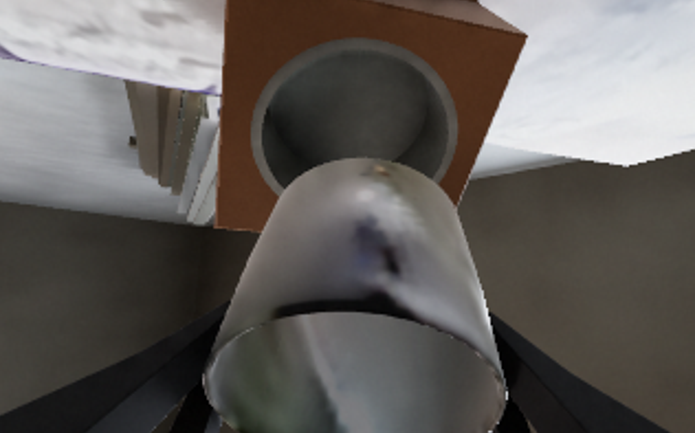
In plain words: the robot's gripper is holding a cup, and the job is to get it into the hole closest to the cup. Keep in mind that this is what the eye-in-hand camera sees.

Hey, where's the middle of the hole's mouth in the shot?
x=358, y=142
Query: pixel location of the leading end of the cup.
x=367, y=232
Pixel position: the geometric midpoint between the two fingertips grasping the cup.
x=359, y=325
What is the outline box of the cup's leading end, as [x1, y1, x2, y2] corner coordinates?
[274, 155, 459, 292]
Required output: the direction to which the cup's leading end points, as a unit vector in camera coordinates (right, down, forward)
[0.03, -0.58, 0.82]
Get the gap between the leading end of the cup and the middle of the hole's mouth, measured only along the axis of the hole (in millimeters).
33
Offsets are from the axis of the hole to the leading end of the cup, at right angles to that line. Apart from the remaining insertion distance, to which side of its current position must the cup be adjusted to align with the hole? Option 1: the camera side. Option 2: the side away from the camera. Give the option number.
1
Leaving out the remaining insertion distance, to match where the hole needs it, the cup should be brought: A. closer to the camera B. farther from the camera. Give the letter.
A
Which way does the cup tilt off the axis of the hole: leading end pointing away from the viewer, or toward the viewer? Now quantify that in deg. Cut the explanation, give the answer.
1 degree toward
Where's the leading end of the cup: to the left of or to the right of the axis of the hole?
Left
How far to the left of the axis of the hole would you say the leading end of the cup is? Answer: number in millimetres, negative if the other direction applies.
+3
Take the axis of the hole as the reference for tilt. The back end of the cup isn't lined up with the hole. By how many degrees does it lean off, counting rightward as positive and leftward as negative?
-9°
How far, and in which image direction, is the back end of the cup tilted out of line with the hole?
9° to the left
